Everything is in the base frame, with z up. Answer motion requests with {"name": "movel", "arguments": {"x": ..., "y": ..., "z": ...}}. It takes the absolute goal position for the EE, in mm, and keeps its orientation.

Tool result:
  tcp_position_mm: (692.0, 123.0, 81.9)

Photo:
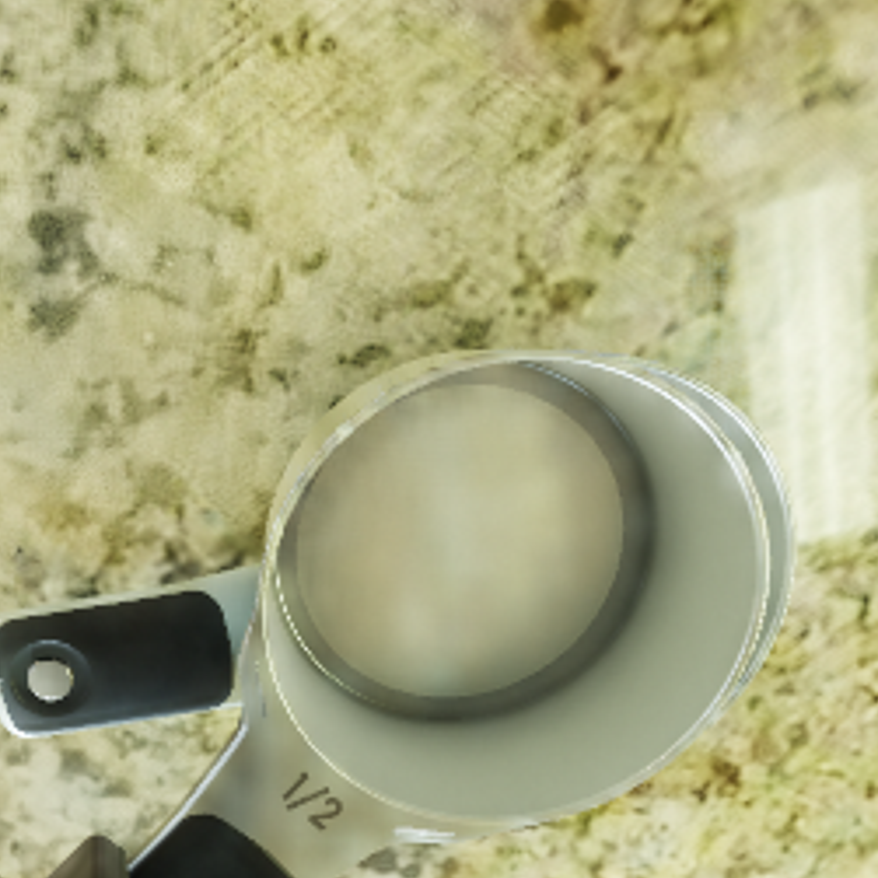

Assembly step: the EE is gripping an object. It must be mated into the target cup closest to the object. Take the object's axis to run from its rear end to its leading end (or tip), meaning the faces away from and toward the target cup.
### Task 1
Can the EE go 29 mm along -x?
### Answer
{"name": "movel", "arguments": {"x": 663.0, "y": 123.0, "z": 81.9}}
